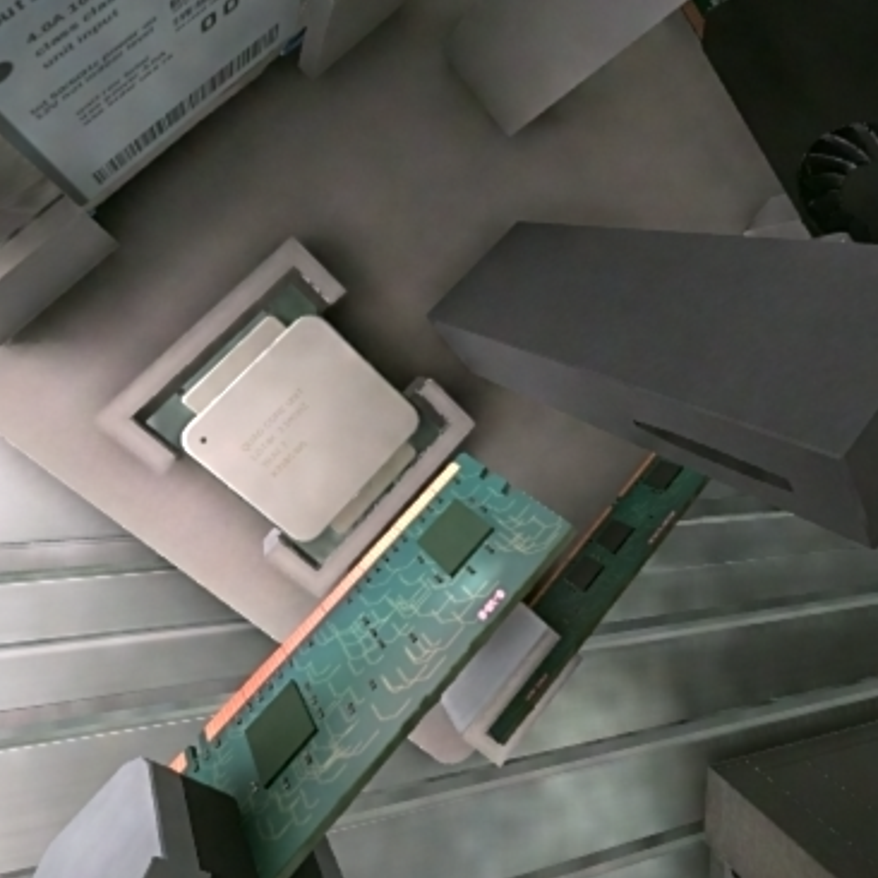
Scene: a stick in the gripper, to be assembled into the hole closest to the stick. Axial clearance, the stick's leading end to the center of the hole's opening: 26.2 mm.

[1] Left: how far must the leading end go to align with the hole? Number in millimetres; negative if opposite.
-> -19.7

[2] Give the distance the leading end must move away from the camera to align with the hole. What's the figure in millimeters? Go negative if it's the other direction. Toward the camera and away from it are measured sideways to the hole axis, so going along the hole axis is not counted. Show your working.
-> Leading end at (513, 486), hole at (704, 451)
Gap along the axis ≈ 26.2 mm
Pushed straight in, it lands at (617, 366)
Its miss has a component of 13.5 px toward the camera
Scale that way ≈ 2.17 px/mm
Offset = 13.5 / 2.17 = 6.2 mm
=> +6.2

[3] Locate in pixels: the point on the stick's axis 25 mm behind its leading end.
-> (401, 612)

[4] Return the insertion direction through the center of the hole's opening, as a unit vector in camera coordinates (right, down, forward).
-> [0.66, -0.72, 0.22]

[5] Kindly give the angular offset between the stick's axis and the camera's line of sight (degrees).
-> 83
